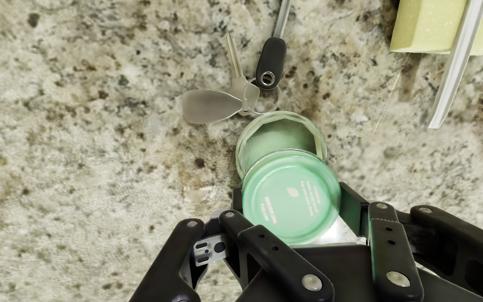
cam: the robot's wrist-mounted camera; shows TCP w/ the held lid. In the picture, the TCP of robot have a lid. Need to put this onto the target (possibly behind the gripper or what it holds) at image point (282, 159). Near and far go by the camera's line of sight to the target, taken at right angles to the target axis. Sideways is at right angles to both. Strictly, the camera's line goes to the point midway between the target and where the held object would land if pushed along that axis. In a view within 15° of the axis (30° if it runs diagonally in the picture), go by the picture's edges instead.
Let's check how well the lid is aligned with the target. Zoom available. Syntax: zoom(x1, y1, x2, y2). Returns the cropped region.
zoom(150, 72, 380, 302)
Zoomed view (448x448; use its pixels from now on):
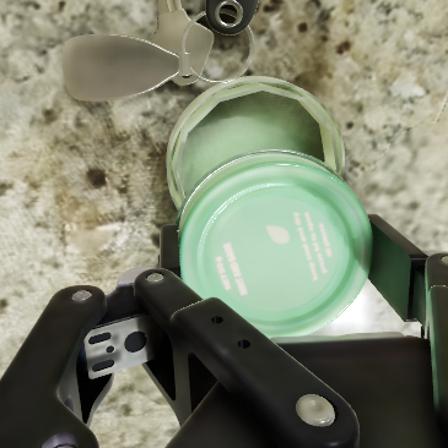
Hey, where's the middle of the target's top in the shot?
(257, 170)
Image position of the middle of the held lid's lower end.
(267, 239)
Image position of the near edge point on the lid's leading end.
(220, 161)
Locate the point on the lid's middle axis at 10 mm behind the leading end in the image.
(273, 251)
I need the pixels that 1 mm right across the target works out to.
2.7
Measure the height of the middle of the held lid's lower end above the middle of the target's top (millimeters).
4
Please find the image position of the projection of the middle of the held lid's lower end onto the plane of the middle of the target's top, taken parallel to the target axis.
(265, 234)
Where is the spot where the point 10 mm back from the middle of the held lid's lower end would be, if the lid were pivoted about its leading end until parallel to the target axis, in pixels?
(274, 253)
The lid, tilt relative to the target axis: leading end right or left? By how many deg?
0°
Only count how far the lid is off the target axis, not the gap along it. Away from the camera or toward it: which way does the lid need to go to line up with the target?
toward
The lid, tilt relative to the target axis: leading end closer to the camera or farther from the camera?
Farther
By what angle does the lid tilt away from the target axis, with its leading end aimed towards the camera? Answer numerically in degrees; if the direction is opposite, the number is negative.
-5
